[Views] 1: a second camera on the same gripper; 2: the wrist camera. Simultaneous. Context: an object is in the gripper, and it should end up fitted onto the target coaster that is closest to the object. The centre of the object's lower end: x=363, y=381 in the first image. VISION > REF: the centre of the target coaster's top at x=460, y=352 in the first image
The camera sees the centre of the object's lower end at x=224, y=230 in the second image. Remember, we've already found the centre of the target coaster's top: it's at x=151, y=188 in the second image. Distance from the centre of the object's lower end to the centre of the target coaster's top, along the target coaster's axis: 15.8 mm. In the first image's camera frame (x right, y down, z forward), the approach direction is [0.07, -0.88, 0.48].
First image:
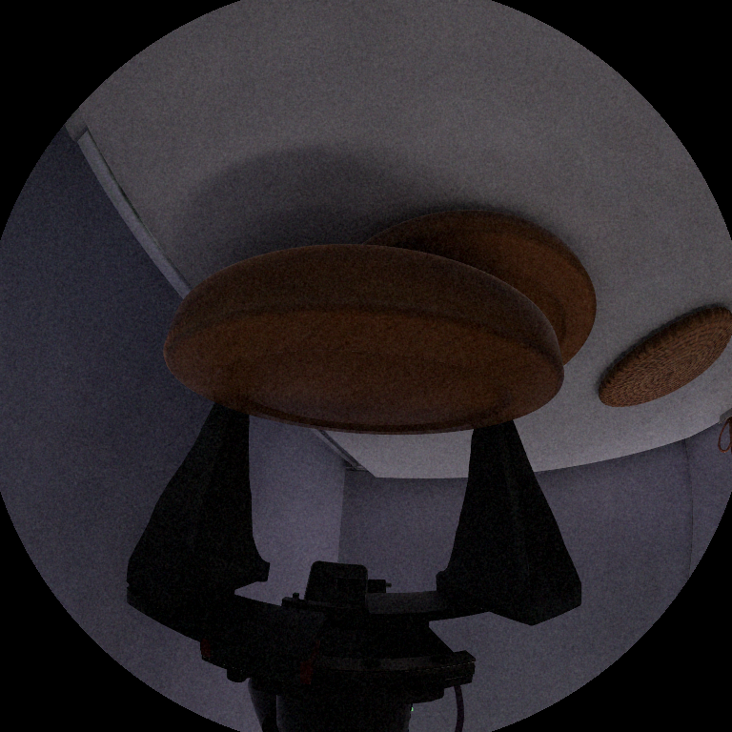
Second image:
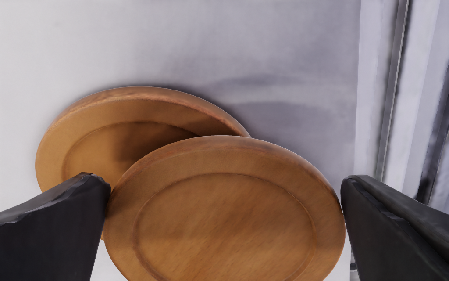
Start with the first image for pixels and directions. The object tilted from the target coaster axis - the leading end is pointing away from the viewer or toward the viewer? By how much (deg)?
Toward, 7°

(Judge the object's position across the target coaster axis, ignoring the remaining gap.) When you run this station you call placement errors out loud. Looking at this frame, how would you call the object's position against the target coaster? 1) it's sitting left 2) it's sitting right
1

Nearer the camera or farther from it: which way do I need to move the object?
Farther from it.

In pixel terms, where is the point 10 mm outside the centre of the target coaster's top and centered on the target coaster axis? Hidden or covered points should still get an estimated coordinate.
x=463, y=381

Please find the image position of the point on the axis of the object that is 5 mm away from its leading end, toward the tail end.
x=362, y=401

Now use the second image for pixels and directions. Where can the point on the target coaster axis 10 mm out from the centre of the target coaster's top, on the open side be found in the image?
x=148, y=207

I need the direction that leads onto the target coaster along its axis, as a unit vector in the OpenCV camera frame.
[-0.01, -0.67, 0.74]

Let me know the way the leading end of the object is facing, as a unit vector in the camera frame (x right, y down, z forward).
[0.01, -0.58, 0.82]

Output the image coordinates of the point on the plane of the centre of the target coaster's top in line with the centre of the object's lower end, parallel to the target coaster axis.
x=223, y=198

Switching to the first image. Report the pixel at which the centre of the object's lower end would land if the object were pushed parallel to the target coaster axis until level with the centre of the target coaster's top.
x=368, y=331

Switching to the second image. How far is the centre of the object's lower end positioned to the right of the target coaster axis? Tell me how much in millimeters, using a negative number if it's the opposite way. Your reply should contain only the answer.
30.1

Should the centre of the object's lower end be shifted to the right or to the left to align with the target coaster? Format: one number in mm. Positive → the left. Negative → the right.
30.1

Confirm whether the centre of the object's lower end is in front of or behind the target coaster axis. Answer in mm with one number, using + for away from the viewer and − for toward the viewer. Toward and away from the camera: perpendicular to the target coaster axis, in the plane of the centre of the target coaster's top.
3.9

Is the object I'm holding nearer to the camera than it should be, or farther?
It's farther than it should be.
